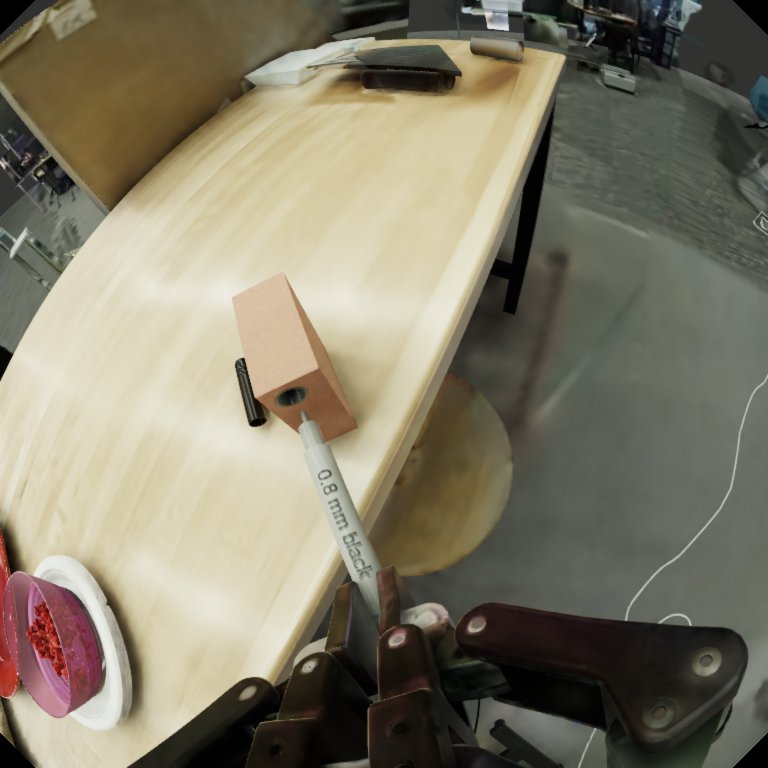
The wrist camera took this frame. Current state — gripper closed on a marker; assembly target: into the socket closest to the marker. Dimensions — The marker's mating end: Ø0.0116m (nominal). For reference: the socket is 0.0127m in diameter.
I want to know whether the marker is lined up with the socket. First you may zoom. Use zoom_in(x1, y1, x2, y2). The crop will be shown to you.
zoom_in(250, 360, 400, 510)
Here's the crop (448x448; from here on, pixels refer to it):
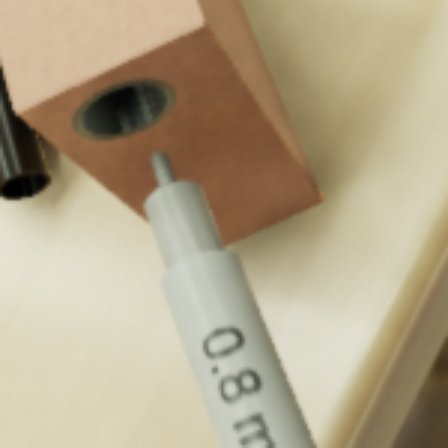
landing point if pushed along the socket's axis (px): (150, 134)
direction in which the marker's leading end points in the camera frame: [-0.40, -0.76, 0.51]
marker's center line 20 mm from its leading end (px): (198, 268)
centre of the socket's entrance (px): (124, 110)
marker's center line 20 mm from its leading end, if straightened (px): (200, 273)
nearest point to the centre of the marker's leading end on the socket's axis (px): (131, 129)
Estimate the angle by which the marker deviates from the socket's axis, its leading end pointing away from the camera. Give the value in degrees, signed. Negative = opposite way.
5.6
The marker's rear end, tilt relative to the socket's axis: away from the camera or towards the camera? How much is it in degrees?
5.6° towards
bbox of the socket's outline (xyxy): [82, 84, 166, 135]
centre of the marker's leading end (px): (157, 152)
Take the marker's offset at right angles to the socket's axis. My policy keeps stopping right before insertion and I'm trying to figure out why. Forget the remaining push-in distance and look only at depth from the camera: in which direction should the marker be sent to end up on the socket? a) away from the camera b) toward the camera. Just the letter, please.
b
